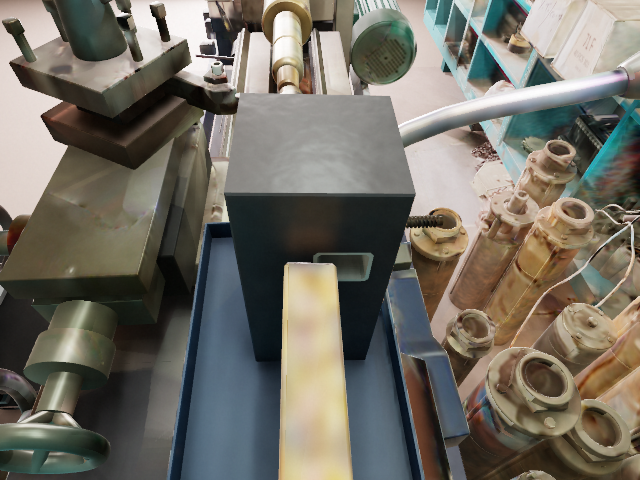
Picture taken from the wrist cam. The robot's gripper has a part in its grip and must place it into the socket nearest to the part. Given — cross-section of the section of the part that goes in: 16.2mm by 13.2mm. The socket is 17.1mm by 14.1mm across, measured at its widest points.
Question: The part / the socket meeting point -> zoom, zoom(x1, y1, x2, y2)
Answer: zoom(190, 170, 480, 460)
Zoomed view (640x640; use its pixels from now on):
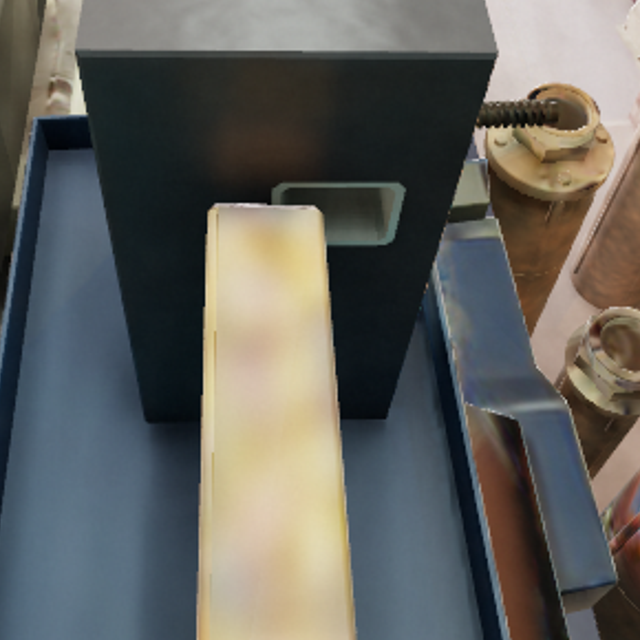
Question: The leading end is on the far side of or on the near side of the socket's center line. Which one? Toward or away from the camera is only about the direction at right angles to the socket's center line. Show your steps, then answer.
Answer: Leading end at (262, 223), socket at (335, 215)
Gap along the axis ≈ 7.0 mm
Pushed straight in, it lands at (261, 184)
Its miss has a component of 35.0 px to the near side
Scale that way ≈ 4.0 px/mm
Offset = 35.0 / 4.0 = 8.8 mm
So: Near side
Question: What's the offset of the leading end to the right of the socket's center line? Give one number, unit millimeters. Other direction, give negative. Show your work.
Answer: Leading end at (262, 223), socket at (335, 215)
Gap along the axis ≈ 7.0 mm
Pushed straight in, it lands at (261, 184)
Its miss has a component of 71.8 px left
Scale that way ≈ 6.69 px/mm
Offset = 71.8 / 6.69 = 10.7 mm
So: -10.7
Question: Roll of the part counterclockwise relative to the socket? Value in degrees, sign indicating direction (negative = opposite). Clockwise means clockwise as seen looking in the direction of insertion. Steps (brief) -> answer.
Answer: Across its leading end, its midline runs from (207, 222) to (317, 225)
Matched to the socket, that would run from (207, 224) to (317, 223)
So it's rolled about 3° clockwise
So: -3
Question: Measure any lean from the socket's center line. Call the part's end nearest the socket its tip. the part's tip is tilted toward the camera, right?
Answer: yes
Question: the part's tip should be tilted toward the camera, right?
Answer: no
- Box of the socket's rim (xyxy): [278, 187, 397, 241]
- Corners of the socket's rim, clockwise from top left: (281, 187), (397, 187), (385, 241), (278, 241)
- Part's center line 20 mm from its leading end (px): (265, 360)
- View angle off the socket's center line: 54°
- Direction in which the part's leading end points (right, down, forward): [-0.03, -0.84, 0.54]
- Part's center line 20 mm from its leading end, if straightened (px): (265, 352)
